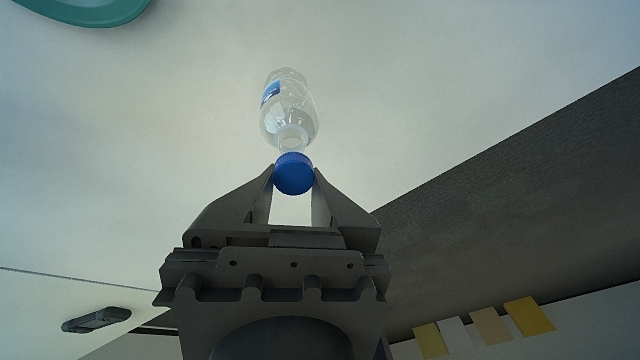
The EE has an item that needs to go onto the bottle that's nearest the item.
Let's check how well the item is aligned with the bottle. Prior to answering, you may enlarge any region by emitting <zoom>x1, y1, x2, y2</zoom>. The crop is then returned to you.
<zoom>250, 100, 350, 200</zoom>
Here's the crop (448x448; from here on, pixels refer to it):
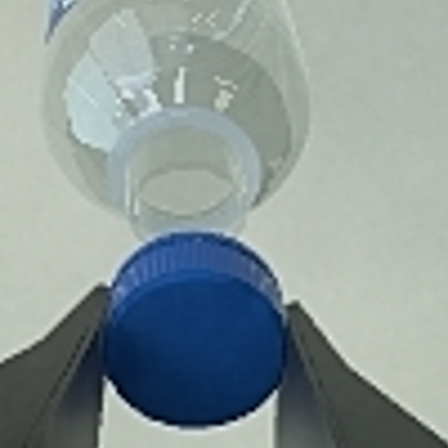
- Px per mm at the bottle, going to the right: 5.1
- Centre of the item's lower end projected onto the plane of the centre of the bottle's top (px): (187, 203)
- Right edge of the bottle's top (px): (248, 208)
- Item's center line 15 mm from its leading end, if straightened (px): (201, 372)
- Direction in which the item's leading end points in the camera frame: [-0.11, -0.53, 0.84]
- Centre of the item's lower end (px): (196, 311)
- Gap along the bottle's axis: 32 mm
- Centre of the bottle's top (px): (188, 212)

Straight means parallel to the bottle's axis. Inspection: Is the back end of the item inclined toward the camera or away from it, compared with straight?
The back end is inclined 12° toward the camera.
